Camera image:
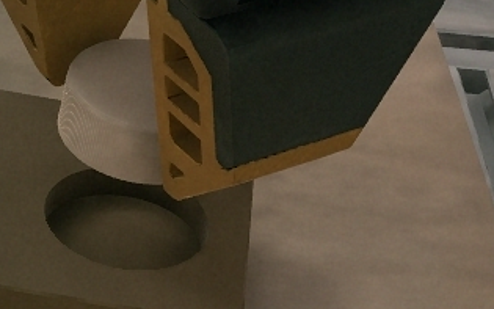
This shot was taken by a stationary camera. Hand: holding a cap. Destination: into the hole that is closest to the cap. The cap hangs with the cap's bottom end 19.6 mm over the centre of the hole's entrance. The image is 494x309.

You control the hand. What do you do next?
Move the cap 0.7 mm right and 4.7 mm toward the camera. Then slide it straight in.
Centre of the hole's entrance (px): (127, 217)
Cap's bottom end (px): (139, 133)
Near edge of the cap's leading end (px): (130, 182)
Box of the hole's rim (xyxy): [44, 166, 208, 270]
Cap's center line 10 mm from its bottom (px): (146, 96)
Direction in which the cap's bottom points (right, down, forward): [-0.20, 0.77, 0.61]
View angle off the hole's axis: 53°
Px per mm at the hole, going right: 4.5
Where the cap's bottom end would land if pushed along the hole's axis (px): (126, 204)
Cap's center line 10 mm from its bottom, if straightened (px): (146, 96)
